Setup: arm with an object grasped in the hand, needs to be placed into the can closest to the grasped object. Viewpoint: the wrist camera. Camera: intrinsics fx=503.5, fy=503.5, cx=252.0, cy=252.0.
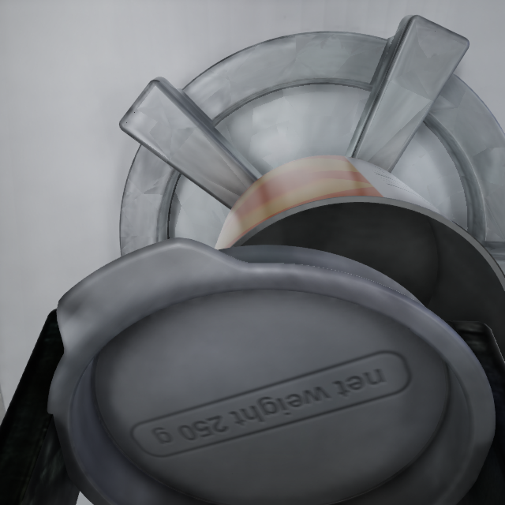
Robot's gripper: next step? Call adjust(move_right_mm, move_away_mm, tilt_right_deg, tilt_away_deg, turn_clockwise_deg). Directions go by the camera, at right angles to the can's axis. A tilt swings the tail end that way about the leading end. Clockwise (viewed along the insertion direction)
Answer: adjust(15.5, 2.8, 1, -13, 0)
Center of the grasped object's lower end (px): [268, 401]
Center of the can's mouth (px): [349, 357]
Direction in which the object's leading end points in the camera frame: [0.04, -0.52, 0.86]
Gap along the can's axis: 15.8 mm
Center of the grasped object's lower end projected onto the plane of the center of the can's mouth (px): [269, 353]
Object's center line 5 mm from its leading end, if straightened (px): [267, 420]
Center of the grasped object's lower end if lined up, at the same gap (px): [363, 406]
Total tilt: 13°
